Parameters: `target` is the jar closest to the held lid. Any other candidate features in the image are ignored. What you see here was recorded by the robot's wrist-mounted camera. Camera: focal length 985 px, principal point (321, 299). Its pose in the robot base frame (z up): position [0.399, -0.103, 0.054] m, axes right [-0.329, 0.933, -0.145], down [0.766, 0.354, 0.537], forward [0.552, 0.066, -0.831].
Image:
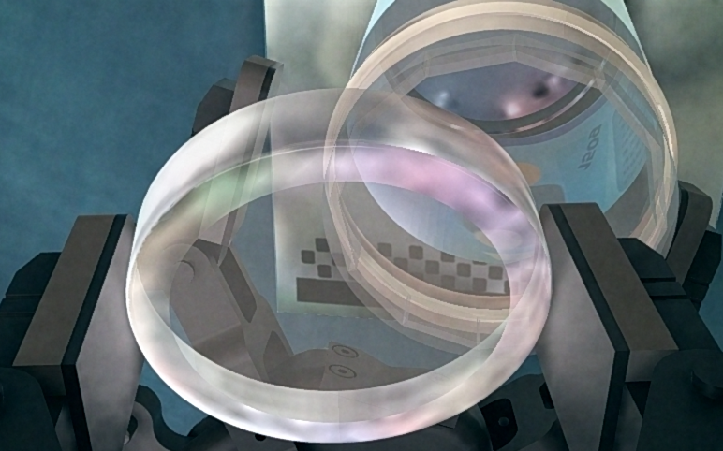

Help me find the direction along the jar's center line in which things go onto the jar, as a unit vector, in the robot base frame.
[0.00, 0.00, -1.00]
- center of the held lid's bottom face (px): (337, 261)
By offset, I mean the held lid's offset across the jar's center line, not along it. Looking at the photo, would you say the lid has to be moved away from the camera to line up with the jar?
No
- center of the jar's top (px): (494, 210)
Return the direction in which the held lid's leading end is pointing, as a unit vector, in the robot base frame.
[-0.13, -0.22, -0.97]
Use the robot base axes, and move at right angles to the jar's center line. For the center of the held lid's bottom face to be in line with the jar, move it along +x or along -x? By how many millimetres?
-x, 8.7 mm
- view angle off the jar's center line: 27 deg
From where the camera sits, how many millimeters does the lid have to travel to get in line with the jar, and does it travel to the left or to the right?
21.2 mm, to the right
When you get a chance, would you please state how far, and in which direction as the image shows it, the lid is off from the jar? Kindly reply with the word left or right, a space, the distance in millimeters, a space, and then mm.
left 21.2 mm
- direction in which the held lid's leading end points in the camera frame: [-0.02, -0.70, 0.71]
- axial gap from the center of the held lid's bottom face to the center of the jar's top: 15.0 mm
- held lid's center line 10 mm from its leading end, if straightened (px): (327, 299)
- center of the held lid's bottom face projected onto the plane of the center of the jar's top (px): (350, 210)
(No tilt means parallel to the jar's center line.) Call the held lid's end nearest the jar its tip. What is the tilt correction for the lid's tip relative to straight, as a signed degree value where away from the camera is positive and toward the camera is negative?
+11°
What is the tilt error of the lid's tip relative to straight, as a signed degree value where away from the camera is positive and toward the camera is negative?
-11°
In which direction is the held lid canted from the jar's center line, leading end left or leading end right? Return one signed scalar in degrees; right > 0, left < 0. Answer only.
-10
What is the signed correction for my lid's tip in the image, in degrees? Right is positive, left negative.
10°
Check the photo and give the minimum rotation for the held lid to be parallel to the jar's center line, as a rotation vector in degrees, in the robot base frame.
[13, -8, 0]
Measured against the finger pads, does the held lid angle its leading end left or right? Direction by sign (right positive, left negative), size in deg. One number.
0
